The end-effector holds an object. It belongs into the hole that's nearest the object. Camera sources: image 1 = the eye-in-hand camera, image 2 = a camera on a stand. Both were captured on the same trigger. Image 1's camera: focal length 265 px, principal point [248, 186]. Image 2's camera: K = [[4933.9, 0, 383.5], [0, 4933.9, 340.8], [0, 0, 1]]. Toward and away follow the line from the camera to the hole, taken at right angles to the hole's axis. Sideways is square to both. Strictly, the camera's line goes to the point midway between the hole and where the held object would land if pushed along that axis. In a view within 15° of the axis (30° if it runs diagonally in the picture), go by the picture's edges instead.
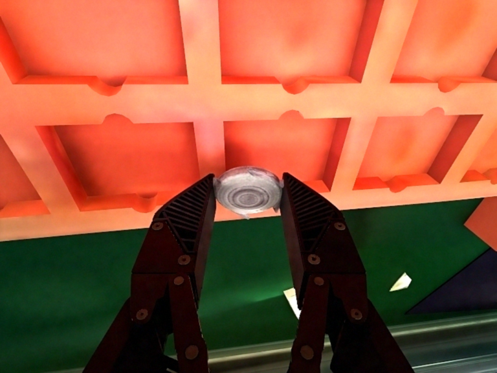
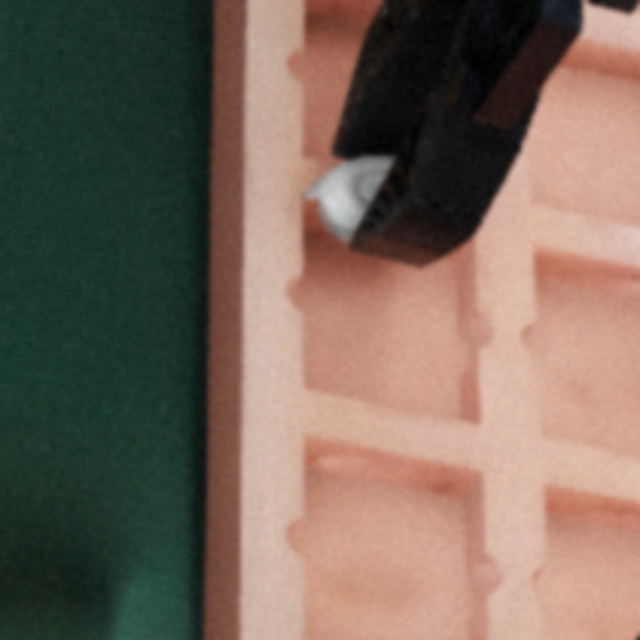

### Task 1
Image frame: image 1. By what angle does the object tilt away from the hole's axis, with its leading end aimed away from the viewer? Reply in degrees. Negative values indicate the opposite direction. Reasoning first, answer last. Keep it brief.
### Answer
Leading end at [248, 186]
10 mm back along its center line: [248, 198]
If it were straight, that would be at [251, 195]
The difference has a component of 2.3 px away from the viewer
At about 1.25 px/mm, that's 2.3 / 1.25 = 1.8 mm
Its tail end leans asin(1.8 / 10) = 10° that way, so its leading end points toward the viewer
Answer: -10
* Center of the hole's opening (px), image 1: [284, 161]
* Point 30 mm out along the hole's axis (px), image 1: [298, 187]
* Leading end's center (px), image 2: [381, 214]
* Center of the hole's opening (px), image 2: [390, 310]
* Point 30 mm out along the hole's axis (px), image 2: [425, 254]
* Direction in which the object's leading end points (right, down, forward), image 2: [-0.10, 0.73, 0.67]
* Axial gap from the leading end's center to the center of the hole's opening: 14.1 mm
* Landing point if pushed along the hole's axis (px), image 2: [365, 240]
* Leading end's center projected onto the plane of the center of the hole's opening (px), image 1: [244, 173]
